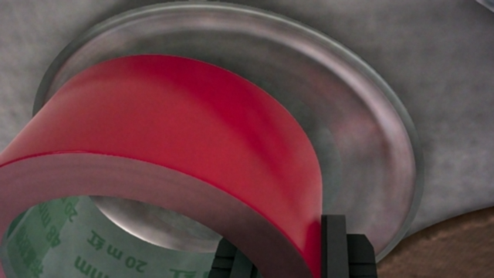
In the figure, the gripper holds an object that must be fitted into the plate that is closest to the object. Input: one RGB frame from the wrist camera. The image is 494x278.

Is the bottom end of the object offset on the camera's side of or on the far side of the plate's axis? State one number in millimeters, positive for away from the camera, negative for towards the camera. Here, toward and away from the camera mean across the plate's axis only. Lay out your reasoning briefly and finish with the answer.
Leading end at (178, 182), plate at (220, 188)
Gap along the axis ≈ 4.4 mm
Pushed straight in, it lands at (181, 174)
Its miss has a component of 1.7 px towards the camera
Scale that way ≈ 1.89 px/mm
Offset = 1.7 / 1.89 = 0.9 mm
Answer: -0.9
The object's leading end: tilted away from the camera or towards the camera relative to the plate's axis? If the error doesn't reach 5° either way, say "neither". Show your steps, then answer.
If it were straight, the object would be seen about 48° from end-on
It's seen about 46° from end-on
Its rear end leans 48 - 46 = 2° towards the camera, so its leading end points away from the camera
Answer: neither
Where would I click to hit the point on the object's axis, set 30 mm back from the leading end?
(153, 249)
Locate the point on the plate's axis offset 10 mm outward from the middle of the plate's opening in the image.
(215, 208)
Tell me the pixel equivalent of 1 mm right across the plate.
2.7
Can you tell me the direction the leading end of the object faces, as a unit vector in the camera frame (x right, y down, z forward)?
[0.14, -0.60, 0.79]
